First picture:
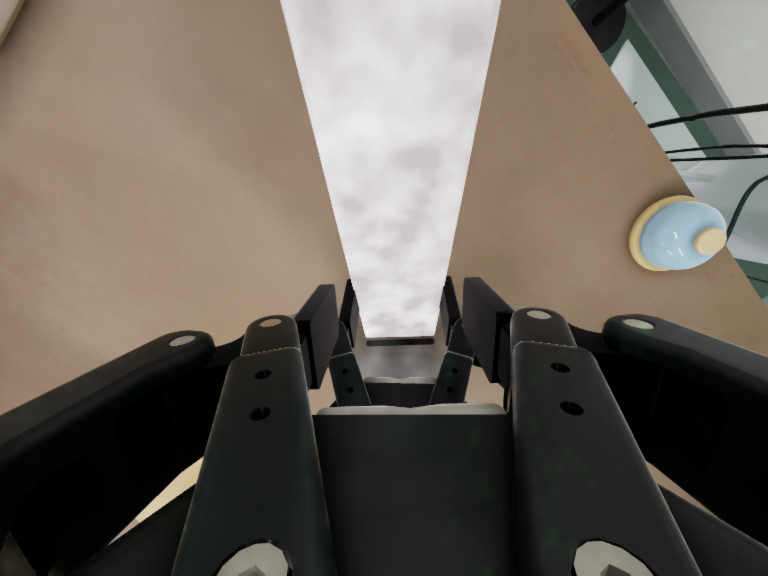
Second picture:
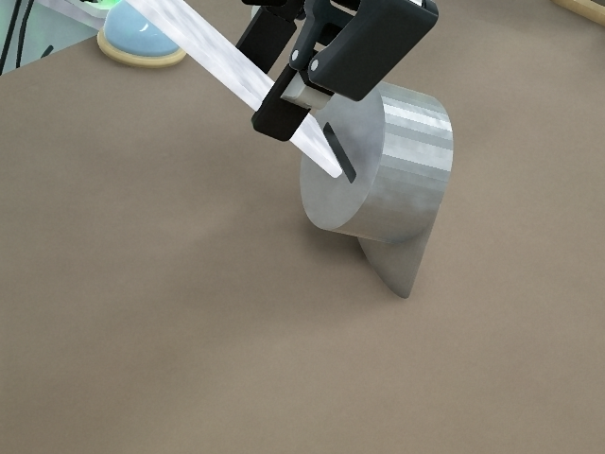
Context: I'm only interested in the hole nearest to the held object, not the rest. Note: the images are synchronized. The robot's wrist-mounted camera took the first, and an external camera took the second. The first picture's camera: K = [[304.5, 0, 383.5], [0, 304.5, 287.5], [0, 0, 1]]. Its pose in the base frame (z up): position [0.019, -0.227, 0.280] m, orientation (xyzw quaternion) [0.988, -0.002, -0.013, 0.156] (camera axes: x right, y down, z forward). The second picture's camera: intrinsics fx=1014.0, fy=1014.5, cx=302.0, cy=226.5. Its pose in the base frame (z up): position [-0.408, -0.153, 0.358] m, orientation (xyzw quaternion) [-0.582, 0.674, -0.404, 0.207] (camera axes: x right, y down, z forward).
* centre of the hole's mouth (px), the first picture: (400, 342)
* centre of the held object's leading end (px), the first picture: (399, 333)
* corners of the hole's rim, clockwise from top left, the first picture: (366, 340), (434, 338), (435, 344), (365, 346)
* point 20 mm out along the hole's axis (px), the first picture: (399, 321)
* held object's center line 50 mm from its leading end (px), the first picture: (398, 299)
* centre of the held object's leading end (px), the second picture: (325, 148)
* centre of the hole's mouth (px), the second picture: (339, 151)
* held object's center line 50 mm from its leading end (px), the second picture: (266, 96)
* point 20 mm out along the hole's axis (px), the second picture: (307, 143)
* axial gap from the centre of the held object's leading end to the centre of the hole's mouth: 8.5 mm
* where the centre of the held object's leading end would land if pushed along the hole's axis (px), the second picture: (339, 152)
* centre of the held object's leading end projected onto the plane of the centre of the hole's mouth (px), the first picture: (400, 342)

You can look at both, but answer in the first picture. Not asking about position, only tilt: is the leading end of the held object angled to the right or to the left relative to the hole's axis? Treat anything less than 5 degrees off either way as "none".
none

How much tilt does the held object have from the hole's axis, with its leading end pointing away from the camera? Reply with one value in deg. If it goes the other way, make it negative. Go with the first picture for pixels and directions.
24

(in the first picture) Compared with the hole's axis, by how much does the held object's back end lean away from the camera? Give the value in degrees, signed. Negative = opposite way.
-24
